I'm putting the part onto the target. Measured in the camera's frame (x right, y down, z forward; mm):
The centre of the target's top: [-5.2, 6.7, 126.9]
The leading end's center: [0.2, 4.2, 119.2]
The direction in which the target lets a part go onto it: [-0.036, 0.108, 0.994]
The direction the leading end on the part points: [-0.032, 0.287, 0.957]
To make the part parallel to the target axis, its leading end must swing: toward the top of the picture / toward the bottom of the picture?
Up
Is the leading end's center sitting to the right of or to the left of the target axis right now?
Right
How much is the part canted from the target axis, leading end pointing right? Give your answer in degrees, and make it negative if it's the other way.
0
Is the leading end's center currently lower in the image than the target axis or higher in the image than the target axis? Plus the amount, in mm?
2 mm higher
